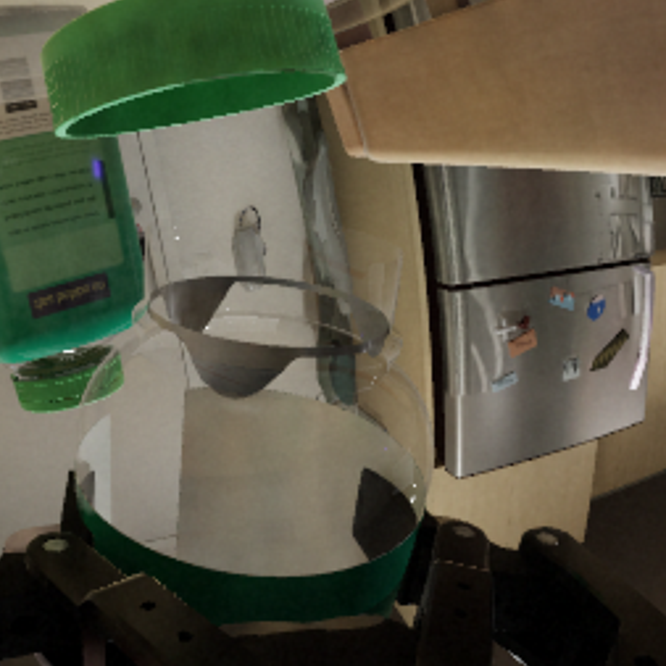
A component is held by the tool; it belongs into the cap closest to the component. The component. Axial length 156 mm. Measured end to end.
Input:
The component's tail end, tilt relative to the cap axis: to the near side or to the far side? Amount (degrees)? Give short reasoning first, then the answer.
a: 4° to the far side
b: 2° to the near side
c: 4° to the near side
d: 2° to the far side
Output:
If it were straight, the component would be seen about 95° from end-on
It's seen about 99° from end-on
Its tail end leans 99 - 95 = 4° to the far side, so its leading end points to the near side
=> a
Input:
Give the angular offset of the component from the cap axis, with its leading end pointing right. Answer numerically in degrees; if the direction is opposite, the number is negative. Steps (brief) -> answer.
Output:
Leading end at (274, 234)
50 mm back along its center line: (253, 457)
If it were straight, that would be at (305, 465)
The difference has a component of 50.5 px left
At about 4.48 px/mm, that's 50.5 / 4.48 = 11.3 mm
Its tail end leans asin(11.3 / 50) = 13° that way, so its leading end points right
=> 13
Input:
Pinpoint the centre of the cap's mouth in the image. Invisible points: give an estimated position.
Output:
(199, 102)
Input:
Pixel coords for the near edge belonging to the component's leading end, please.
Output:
(282, 260)
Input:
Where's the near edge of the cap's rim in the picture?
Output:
(188, 82)
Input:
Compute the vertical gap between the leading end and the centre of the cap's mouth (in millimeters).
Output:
28.8 mm
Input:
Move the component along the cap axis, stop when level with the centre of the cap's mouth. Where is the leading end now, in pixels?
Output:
(247, 90)
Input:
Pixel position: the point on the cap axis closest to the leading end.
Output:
(226, 238)
